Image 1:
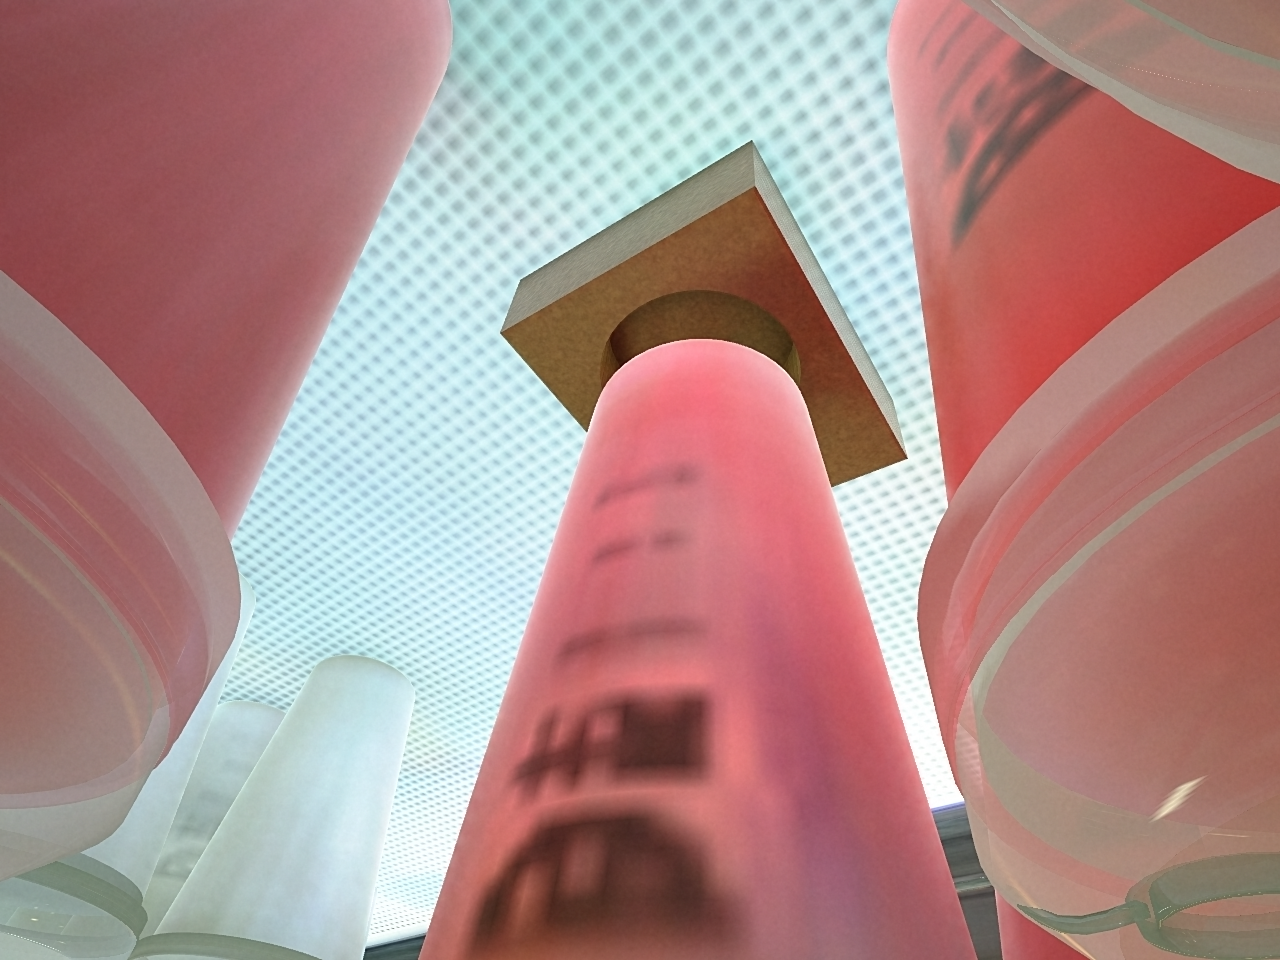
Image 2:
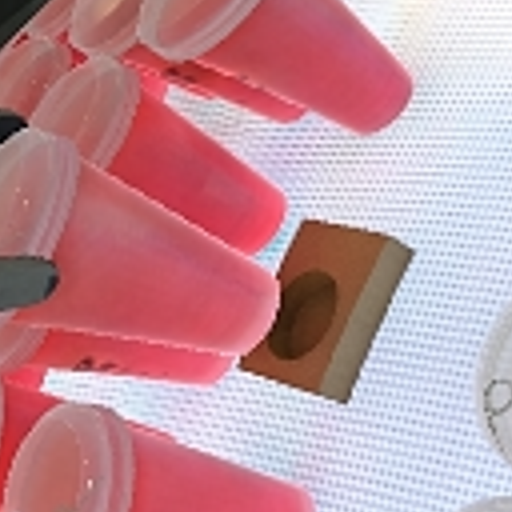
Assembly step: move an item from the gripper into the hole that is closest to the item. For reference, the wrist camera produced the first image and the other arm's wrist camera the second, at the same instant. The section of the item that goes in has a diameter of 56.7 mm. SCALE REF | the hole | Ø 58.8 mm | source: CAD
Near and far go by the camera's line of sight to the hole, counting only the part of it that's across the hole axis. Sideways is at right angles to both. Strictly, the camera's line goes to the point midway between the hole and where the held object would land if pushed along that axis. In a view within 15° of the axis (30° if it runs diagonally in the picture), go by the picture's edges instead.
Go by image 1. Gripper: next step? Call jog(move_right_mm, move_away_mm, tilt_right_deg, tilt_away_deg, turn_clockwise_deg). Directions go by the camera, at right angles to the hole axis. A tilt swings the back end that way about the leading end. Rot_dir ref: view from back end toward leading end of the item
jog(-0.7, 12.0, -1, 1, 0)
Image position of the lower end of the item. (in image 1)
[699, 425]
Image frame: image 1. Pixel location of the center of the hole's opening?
[699, 379]
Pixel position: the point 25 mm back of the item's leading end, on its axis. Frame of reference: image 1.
[699, 493]
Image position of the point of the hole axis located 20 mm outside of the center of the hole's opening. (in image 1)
[697, 421]
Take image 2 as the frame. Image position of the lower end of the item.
[249, 313]
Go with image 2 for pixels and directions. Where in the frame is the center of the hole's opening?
[301, 314]
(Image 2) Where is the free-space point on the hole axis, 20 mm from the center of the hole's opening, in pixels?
[280, 306]
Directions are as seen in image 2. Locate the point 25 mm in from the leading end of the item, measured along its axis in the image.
[221, 302]
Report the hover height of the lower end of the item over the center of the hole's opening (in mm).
36.3
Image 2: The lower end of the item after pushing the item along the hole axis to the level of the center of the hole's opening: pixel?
[287, 328]
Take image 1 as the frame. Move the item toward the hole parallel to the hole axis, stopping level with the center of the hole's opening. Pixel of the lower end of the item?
[702, 344]
